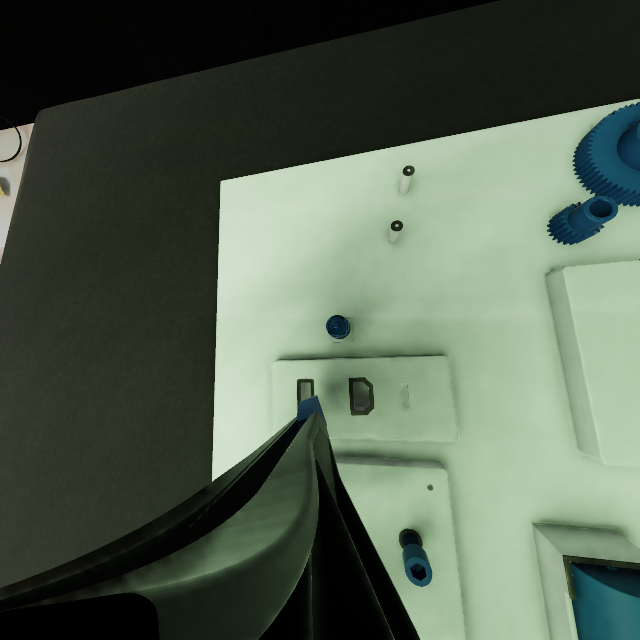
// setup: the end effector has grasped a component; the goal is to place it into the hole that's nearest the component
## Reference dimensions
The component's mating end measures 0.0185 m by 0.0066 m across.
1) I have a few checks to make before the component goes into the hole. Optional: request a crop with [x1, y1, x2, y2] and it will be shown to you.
[270, 350, 370, 450]
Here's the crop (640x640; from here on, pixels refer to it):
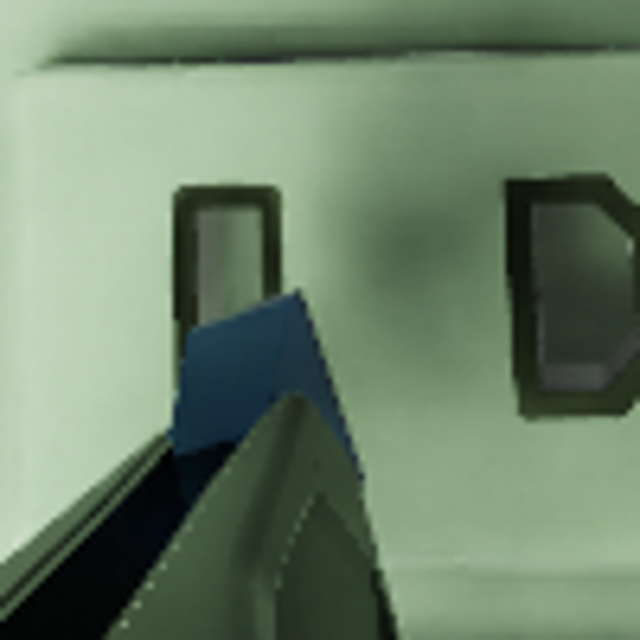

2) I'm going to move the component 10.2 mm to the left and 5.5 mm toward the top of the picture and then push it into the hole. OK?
Not yet. Swing the component's back end 4° toward the top of the picture, pivoting on its leading end. Twist it 17° clockwise, as seen from its back end. Then make that move, and push it straight in.

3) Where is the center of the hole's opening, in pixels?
(228, 302)

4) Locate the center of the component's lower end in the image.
(301, 392)

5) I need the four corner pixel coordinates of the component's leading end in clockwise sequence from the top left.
(238, 307), (301, 288), (365, 479), (301, 498)

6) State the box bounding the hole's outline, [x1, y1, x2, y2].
[192, 207, 266, 399]

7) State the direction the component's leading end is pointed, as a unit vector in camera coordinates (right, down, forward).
[0.19, 0.07, 0.98]

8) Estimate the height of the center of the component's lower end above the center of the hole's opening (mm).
11.8

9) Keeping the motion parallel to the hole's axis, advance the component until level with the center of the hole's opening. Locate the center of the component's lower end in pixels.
(324, 361)

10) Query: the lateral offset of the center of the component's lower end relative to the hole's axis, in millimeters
11.6
